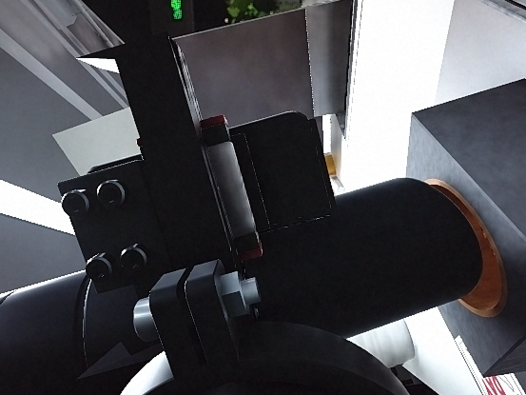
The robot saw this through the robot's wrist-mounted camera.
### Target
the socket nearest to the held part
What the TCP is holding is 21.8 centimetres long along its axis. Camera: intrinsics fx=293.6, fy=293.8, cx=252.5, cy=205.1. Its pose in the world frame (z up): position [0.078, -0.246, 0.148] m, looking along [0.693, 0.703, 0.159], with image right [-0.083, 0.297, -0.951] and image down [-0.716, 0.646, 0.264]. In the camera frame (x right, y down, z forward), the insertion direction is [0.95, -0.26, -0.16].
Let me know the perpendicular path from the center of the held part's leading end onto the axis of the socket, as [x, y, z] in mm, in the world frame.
[-4.1, 8.7, 0.0]
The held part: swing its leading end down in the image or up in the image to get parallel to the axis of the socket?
Down
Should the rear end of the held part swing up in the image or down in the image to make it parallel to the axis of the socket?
Up
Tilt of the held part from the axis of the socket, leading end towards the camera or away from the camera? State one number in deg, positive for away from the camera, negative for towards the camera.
15
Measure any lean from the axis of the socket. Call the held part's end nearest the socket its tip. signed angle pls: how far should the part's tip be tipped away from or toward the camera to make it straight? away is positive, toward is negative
-15°
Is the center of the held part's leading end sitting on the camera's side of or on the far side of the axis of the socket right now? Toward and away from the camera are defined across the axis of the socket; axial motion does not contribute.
Camera's side
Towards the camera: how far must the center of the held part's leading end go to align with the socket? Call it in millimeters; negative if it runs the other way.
-5.5
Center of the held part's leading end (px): x=425, y=234
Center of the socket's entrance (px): x=452, y=245
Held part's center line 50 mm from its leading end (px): x=335, y=265
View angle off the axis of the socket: 68°
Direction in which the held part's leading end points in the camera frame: [0.95, -0.28, 0.12]
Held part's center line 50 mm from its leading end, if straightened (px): x=328, y=258
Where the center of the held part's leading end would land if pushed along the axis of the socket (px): x=450, y=229
